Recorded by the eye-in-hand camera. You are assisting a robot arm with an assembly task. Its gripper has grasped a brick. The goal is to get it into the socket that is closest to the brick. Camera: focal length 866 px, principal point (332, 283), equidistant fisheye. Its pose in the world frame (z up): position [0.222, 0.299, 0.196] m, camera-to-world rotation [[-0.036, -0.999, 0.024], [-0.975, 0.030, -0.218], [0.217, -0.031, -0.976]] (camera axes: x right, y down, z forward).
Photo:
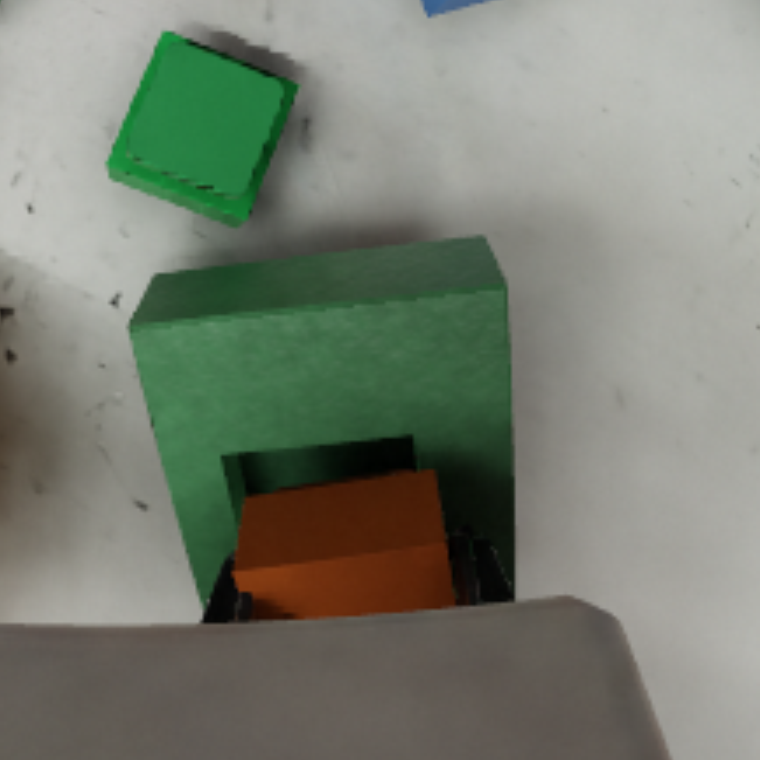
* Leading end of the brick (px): (354, 536)
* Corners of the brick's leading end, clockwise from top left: (264, 488), (418, 464), (438, 578), (297, 598)
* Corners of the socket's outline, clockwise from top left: (219, 454), (415, 434), (429, 581), (253, 597)
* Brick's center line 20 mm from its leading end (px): (356, 614)
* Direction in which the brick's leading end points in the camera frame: [0.01, -0.39, 0.92]
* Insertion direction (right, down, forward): [0.00, -0.38, 0.93]
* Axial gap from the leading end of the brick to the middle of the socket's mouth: 3.6 mm
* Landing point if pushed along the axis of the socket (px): (354, 524)

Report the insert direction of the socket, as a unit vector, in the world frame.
[0.40, -0.22, -0.89]

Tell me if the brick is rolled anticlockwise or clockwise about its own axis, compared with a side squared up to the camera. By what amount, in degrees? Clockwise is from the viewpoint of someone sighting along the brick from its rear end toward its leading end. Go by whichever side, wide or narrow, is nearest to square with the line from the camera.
Anticlockwise, 9 deg

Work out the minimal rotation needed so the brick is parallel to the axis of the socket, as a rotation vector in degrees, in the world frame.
[1, 1, 0]

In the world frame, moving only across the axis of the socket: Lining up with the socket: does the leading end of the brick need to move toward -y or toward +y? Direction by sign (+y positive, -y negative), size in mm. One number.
4.4

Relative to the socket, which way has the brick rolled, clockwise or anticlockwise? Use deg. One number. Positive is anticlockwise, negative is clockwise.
4

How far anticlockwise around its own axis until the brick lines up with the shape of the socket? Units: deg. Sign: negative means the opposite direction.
-4

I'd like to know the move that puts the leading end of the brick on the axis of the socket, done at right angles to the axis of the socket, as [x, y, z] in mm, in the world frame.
[0.4, 4.4, -0.9]

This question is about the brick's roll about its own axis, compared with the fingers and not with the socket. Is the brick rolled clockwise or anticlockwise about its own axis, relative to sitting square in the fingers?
Anticlockwise
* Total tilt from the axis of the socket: 1 deg
